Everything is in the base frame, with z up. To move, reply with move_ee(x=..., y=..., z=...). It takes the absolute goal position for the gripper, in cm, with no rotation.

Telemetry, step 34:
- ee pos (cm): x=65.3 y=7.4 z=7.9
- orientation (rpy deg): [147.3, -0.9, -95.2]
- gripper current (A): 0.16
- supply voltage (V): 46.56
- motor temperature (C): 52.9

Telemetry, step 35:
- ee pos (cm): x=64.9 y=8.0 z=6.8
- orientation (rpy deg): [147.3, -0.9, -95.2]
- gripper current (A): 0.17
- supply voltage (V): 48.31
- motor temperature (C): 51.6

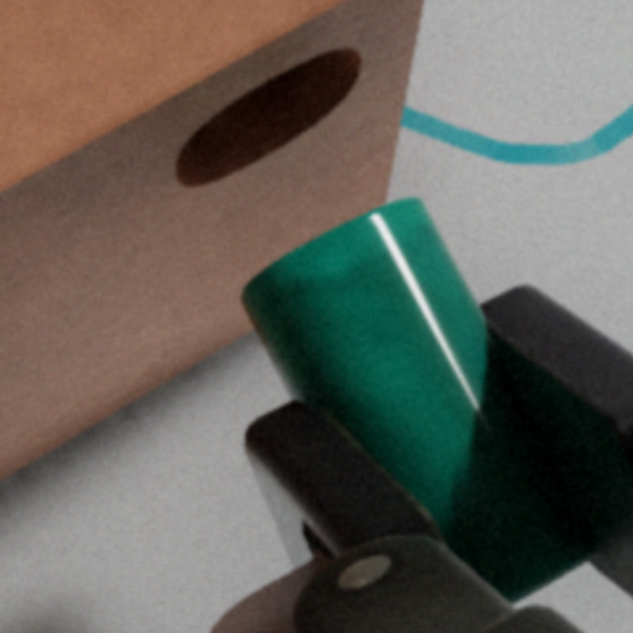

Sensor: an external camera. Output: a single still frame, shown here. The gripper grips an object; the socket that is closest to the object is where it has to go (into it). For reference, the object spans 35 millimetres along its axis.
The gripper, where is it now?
x=64.9 y=8.0 z=6.8

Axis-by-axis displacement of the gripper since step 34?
x=-0.4 y=0.6 z=-1.1
